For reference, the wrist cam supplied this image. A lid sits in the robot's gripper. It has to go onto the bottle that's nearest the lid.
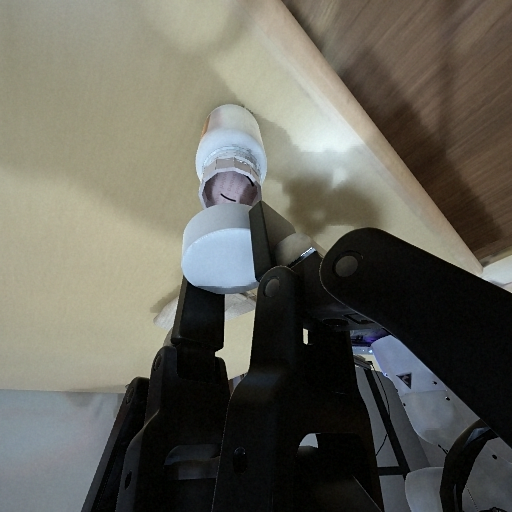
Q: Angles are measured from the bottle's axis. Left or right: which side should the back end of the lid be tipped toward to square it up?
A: Left
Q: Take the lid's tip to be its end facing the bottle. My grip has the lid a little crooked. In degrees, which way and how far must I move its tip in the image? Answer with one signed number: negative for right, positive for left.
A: -5.2°
